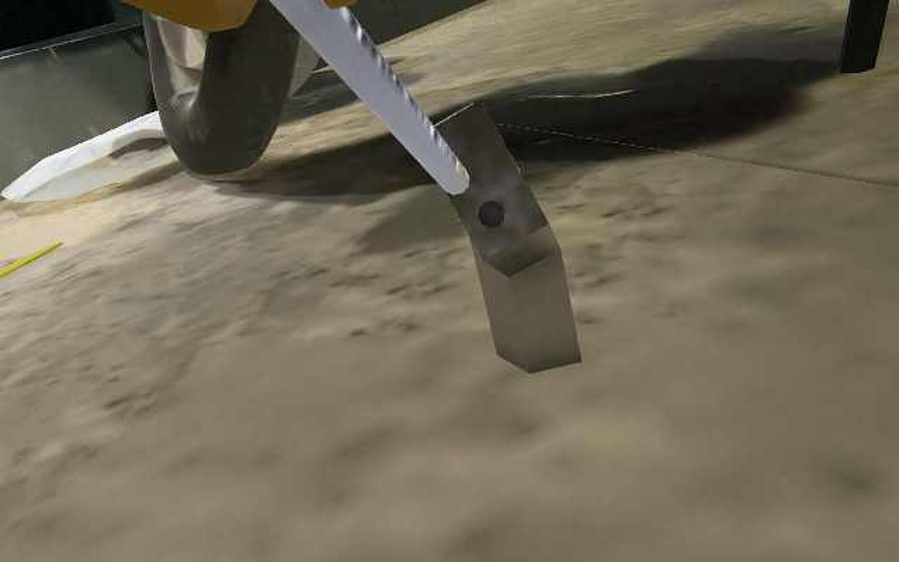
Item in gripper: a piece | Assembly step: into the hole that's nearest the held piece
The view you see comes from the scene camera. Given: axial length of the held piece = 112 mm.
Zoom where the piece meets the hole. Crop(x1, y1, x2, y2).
crop(420, 120, 570, 270)
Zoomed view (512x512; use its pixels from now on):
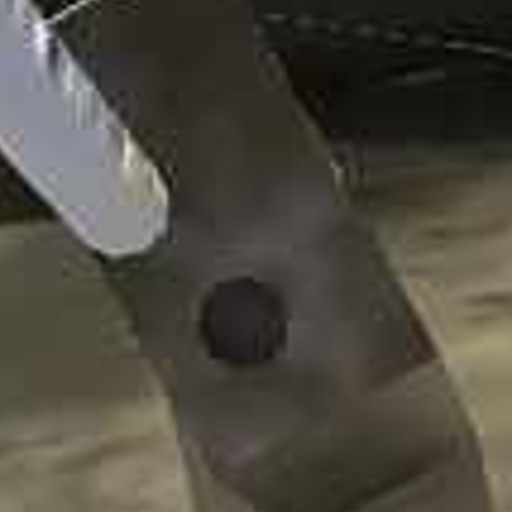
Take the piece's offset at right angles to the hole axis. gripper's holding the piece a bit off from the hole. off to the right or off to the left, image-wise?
to the left
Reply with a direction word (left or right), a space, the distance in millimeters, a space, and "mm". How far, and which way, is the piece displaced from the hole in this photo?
left 3.1 mm
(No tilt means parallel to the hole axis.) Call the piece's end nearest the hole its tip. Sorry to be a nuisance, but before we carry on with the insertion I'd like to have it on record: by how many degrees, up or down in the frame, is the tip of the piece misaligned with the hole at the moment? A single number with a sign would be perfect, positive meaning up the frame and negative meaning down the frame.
-3°
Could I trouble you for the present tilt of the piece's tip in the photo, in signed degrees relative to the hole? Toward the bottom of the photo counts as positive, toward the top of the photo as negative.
+3°
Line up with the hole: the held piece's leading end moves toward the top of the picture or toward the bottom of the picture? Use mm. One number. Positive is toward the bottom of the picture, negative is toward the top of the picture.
2.2
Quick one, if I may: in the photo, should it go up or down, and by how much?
Down, 2.2 mm
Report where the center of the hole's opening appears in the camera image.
(243, 323)
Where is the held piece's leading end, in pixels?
(122, 209)
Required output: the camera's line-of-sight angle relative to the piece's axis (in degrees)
18°
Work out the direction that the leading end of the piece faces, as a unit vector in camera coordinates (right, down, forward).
[0.20, 0.12, 0.97]
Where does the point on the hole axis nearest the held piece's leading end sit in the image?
(172, 243)
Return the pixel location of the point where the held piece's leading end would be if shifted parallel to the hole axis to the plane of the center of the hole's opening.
(201, 294)
